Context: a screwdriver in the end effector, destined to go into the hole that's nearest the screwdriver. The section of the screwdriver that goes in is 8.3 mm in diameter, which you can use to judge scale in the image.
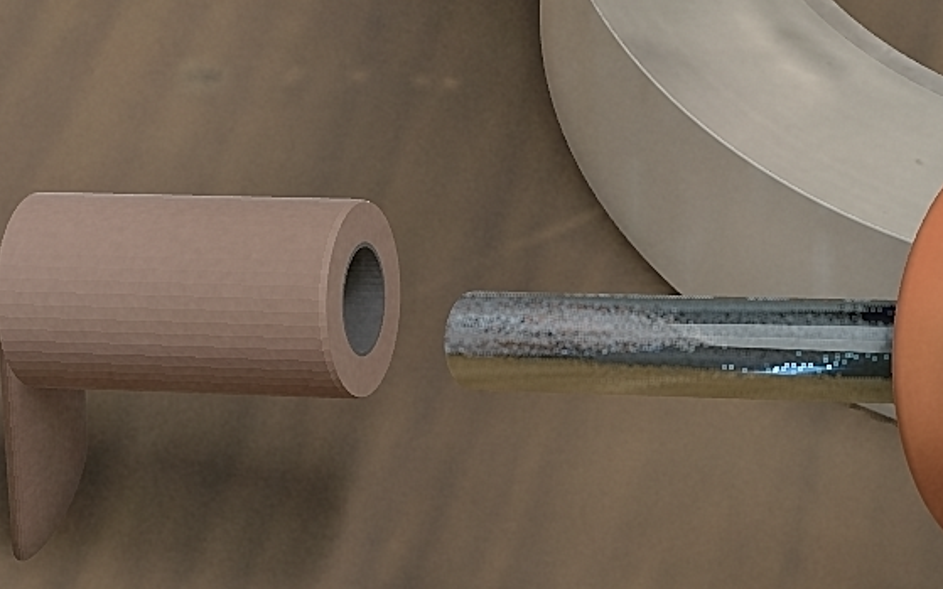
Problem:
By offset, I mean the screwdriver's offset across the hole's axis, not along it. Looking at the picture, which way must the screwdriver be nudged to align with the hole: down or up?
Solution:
Up

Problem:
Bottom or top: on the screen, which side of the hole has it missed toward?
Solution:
bottom

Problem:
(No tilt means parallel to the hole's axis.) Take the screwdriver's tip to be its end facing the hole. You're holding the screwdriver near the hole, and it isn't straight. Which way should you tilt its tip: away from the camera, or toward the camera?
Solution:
toward

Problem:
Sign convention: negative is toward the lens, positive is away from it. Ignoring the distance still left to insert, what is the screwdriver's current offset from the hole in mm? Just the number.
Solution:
-5.7

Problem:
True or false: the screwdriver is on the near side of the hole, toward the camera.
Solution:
True
